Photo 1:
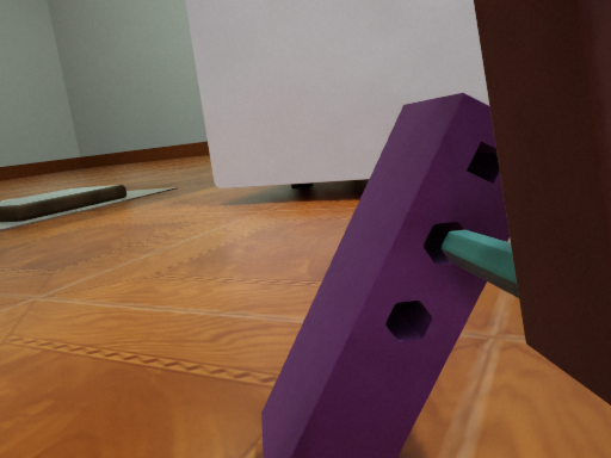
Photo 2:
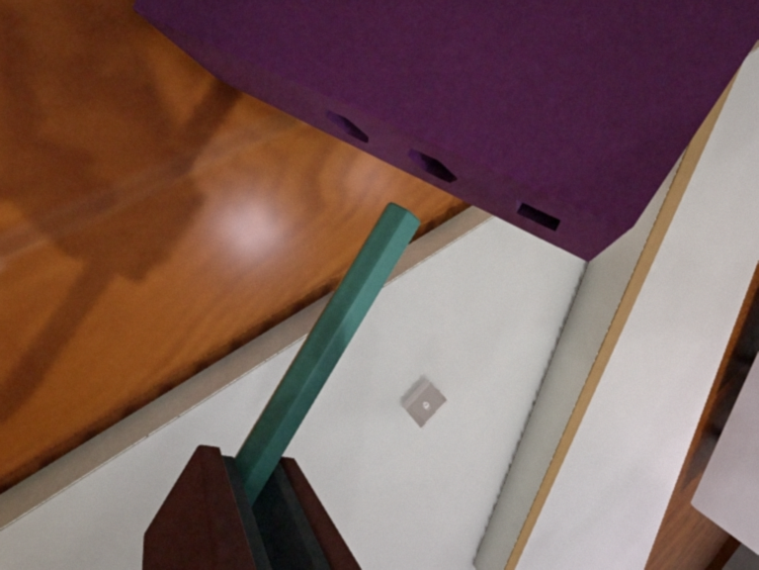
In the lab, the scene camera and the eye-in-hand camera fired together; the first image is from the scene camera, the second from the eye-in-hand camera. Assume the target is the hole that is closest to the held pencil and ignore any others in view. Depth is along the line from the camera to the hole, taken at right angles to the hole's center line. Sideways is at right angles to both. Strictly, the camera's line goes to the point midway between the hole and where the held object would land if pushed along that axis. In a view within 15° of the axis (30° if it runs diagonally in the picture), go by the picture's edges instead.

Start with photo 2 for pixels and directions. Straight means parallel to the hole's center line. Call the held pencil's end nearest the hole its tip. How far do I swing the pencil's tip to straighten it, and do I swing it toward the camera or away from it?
8°, toward the camera

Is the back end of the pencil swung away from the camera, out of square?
No

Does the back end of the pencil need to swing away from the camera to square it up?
Yes

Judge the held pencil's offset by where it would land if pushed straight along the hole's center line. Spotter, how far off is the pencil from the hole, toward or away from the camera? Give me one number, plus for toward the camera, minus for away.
+2.9 mm
